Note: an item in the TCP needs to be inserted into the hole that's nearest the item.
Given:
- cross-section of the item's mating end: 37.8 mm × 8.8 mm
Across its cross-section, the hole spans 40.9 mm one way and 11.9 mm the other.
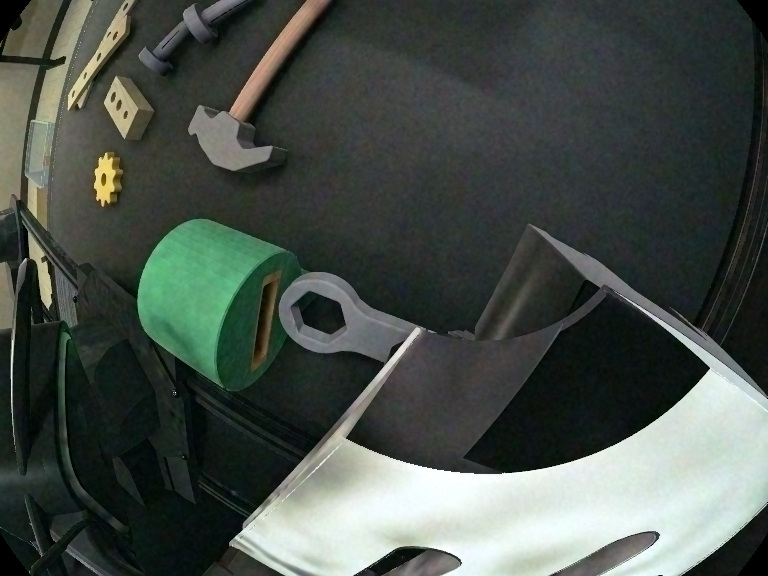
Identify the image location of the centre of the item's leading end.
(282, 299)
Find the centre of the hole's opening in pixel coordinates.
(264, 323)
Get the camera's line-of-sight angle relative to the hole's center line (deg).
65.4
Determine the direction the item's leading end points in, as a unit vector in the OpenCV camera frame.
[-0.94, -0.35, -0.04]
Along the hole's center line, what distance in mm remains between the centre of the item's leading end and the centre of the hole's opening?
2 mm
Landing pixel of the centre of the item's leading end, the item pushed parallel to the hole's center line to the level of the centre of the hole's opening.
(279, 298)
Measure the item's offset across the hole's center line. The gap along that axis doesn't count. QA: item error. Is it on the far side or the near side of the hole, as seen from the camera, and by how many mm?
Far side, 3 mm
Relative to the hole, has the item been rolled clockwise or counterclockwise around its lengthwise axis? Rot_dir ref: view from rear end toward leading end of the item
counterclockwise
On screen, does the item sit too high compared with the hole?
Yes
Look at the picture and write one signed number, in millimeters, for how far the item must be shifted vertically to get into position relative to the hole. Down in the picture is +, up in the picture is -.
+13 mm
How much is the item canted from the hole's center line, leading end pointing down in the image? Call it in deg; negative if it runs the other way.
+2.8
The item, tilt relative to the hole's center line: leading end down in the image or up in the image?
down
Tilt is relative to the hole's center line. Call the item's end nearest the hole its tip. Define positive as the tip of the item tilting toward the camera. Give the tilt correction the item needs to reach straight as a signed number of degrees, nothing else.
-9.2
